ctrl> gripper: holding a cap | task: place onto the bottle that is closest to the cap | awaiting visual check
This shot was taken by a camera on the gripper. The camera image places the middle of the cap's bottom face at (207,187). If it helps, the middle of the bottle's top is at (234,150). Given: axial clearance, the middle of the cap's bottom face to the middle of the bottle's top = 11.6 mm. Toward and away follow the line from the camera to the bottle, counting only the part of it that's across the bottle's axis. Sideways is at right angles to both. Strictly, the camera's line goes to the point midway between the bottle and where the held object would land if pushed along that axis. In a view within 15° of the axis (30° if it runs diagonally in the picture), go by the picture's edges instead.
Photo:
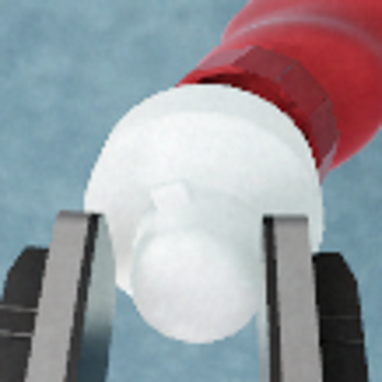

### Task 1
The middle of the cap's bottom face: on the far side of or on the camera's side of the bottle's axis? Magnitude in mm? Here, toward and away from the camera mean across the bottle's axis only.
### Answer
2.3 mm to the far side

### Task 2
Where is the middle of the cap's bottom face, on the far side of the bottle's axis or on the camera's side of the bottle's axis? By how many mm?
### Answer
2.3 mm to the far side

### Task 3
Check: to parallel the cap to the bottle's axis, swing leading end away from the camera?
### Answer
no

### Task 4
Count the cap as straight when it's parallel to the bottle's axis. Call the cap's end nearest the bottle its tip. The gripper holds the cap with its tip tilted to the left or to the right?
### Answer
The tip is tilted to the left.
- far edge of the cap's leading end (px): (148,260)
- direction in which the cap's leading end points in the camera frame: [0.02, -0.38, 0.92]
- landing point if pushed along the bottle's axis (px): (231,161)
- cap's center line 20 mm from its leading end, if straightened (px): (156,241)
